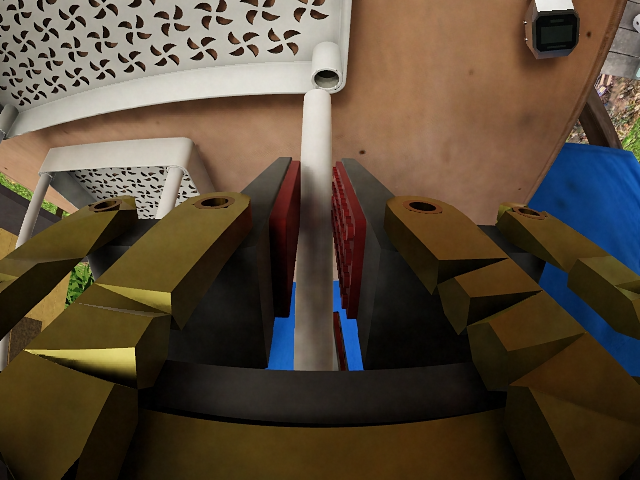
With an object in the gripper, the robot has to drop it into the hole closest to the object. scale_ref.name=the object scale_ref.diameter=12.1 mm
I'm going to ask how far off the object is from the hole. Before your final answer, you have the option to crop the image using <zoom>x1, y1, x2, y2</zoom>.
<zoom>250, 20, 400, 170</zoom>
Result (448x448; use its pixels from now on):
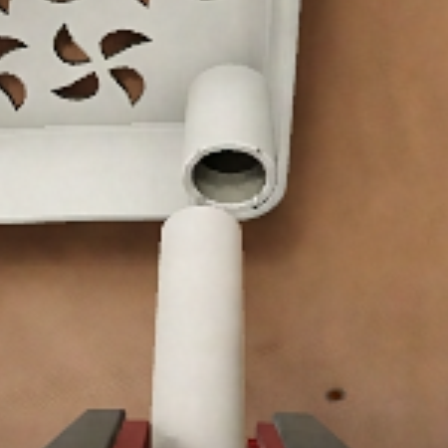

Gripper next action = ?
Move the object 4 mm to the right and 4 mm away from the viewer. Then guide it straight in.

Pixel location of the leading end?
(201, 233)

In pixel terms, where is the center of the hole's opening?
(229, 178)

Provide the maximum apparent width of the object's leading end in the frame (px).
80

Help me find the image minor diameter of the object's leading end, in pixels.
57

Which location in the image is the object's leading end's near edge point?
(202, 204)

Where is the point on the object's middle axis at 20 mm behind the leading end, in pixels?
(199, 329)

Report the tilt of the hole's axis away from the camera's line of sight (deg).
40

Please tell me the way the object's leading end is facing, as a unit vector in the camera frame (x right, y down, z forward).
[0.01, -0.93, 0.36]

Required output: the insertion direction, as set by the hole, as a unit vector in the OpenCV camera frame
[0.03, -0.93, 0.36]

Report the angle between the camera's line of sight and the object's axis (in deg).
43

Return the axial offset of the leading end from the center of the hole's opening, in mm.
19

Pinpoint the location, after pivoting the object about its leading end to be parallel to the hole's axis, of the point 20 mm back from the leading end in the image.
(197, 330)

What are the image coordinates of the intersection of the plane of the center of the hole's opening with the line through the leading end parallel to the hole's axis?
(205, 160)
